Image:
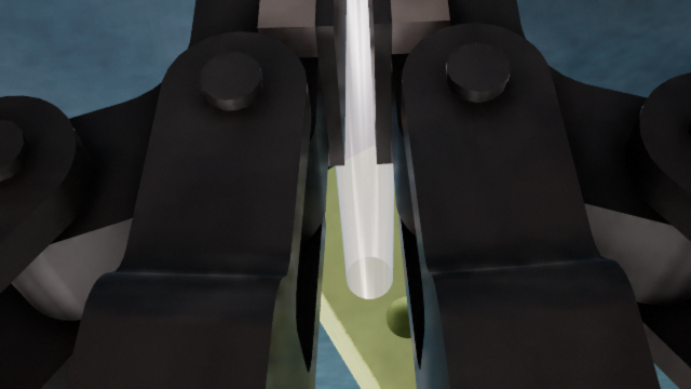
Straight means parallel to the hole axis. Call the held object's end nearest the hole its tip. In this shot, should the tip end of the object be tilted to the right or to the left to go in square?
It should be tilted to the right.

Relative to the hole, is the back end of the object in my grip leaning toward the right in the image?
Yes

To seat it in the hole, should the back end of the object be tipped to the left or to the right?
left

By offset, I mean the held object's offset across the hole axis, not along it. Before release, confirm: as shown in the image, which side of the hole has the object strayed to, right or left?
Left

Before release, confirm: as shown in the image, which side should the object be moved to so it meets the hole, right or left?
Right

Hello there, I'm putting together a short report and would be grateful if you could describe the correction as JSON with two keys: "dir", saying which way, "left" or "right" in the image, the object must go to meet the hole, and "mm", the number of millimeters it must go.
{"dir": "right", "mm": 8}
